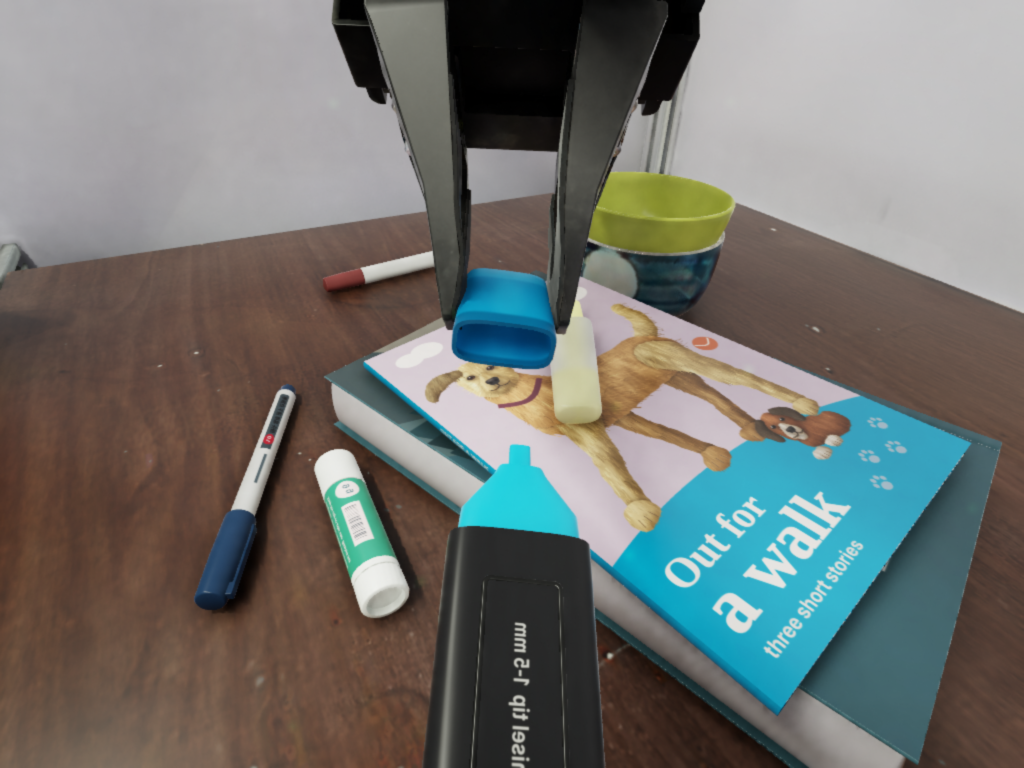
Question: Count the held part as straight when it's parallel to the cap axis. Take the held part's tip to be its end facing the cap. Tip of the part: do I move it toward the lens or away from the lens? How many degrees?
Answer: Away from the lens, 8.1°

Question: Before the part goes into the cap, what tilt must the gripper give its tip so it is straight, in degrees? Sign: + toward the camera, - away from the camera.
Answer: -8.1°

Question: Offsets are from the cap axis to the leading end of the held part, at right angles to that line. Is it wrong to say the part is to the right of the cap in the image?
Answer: No

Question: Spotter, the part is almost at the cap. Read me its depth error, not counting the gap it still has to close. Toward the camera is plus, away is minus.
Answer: -7.7 mm
